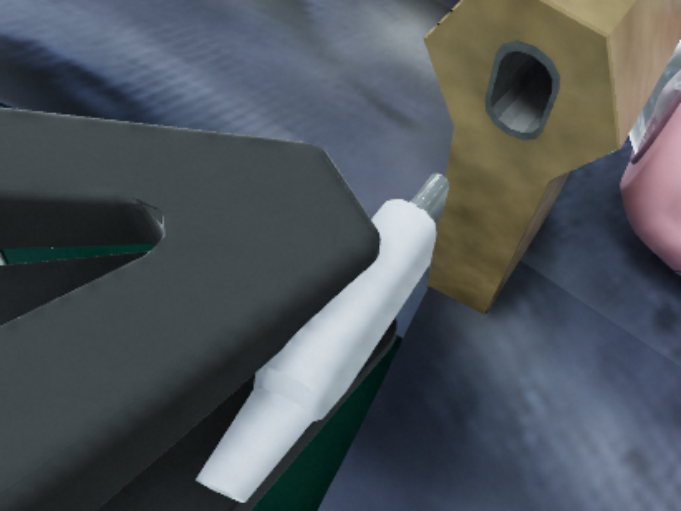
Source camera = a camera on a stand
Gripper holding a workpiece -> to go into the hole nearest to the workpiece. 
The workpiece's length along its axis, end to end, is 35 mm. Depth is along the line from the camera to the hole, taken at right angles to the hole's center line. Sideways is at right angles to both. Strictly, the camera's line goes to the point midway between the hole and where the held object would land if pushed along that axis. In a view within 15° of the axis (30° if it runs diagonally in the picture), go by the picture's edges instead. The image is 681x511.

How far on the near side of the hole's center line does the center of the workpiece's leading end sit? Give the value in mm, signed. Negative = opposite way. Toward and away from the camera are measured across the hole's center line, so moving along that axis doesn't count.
3.1

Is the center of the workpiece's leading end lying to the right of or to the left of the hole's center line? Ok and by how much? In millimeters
0.8 mm right

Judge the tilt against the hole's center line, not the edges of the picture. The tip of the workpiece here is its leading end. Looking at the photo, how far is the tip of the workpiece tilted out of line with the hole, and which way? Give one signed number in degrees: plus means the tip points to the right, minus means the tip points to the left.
-4°

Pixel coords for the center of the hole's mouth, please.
[520, 94]

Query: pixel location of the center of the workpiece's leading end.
[436, 197]

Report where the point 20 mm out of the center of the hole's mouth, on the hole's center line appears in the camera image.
[456, 165]

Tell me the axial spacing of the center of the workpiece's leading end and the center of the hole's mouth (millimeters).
28.3

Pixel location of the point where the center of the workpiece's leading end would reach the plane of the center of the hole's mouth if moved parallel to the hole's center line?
[534, 86]

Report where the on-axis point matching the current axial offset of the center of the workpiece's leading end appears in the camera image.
[422, 203]

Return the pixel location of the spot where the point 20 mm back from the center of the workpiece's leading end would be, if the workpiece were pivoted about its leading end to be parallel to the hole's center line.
[322, 326]
